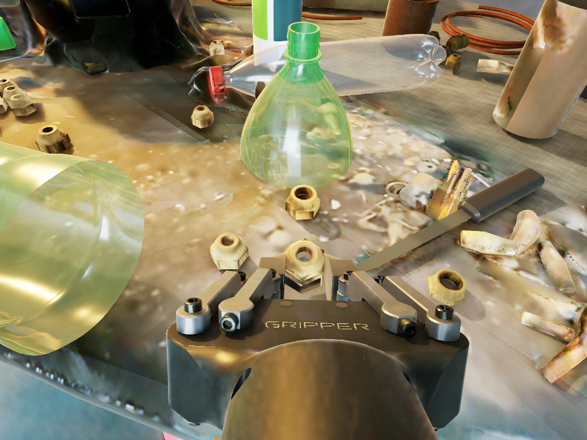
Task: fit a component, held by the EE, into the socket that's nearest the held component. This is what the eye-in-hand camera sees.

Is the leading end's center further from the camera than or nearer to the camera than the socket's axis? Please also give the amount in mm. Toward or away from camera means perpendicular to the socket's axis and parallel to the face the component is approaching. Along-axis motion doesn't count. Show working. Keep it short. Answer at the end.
Leading end at (302, 265), socket at (302, 274)
Gap along the axis ≈ 13.9 mm
Pushed straight in, it lands at (301, 278)
Its miss has a component of 3.7 px nearer to the camera
Scale that way ≈ 1.27 px/mm
Offset = 3.7 / 1.27 = 2.9 mm
=> nearer, 2.9 mm
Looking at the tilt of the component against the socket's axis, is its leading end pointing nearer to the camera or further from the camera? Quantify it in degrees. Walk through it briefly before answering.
If it were straight, the component would be seen about 37° from end-on
It's seen about 21° from end-on
Its back end leans 37 - 21 = 16° nearer to the camera, so its leading end points further from the camera
=> further, 16 deg
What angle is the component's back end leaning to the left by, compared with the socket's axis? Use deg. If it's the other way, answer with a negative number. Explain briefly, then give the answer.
Leading end at (302, 265)
10 mm back along its center line: (303, 259)
If it were straight, that would be at (303, 255)
The difference has a component of 0.3 px to the right
At about 1.66 px/mm, that's 0.3 / 1.66 = 0.2 mm
Its back end leans asin(0.2 / 10) = 1° that way, so its leading end points to the left
=> -1
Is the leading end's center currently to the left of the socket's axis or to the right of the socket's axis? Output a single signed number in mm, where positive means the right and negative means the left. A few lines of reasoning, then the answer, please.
Leading end at (302, 265), socket at (302, 274)
Gap along the axis ≈ 13.9 mm
Pushed straight in, it lands at (301, 278)
Its miss has a component of 0.7 px to the left
Scale that way ≈ 1.53 px/mm
Offset = 0.7 / 1.53 = 0.5 mm
=> -0.5
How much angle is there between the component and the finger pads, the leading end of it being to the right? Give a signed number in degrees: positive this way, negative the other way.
0
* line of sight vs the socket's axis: 35 deg
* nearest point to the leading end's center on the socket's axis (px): (303, 261)
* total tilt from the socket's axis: 16 deg
